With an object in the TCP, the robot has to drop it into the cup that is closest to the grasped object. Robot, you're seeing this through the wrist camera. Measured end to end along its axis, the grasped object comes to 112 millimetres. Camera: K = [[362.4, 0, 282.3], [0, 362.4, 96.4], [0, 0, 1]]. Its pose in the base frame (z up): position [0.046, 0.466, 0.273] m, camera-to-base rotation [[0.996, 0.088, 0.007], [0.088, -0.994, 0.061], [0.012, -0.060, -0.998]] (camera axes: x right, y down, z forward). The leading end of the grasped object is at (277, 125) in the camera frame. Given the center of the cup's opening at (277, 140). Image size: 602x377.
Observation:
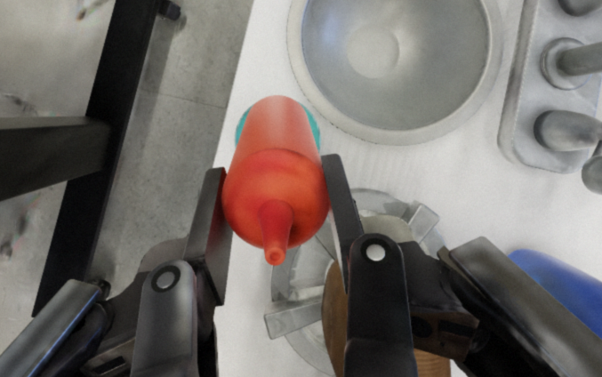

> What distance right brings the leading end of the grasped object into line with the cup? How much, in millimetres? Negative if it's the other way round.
0
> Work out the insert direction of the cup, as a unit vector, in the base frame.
[0.00, 0.00, -1.00]
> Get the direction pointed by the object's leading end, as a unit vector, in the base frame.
[-0.02, 0.27, -0.96]
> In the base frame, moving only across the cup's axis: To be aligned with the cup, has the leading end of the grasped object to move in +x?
yes
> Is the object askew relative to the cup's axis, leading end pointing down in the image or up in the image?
up
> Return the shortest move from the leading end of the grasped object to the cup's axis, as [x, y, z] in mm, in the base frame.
[1.0, -8.5, 0.0]
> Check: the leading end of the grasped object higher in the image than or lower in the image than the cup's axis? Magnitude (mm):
higher, 9 mm
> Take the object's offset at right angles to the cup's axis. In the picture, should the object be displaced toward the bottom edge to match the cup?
Yes
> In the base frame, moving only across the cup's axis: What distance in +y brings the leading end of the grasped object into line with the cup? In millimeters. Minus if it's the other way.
-8
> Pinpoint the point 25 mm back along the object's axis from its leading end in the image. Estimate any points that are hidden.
(276, 140)
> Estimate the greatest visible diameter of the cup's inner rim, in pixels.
83 px
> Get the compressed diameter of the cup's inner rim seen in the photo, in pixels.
82 px
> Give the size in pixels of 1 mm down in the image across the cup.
1.8
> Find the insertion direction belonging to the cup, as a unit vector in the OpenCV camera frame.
[-0.01, 0.06, 1.00]
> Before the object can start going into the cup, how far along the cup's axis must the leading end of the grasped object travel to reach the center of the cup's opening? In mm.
Unclear when looking along the axis: roughly 0 to 17 mm. A look from the side would settle it.
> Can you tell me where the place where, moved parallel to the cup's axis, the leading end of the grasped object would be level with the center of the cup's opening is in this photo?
(277, 124)
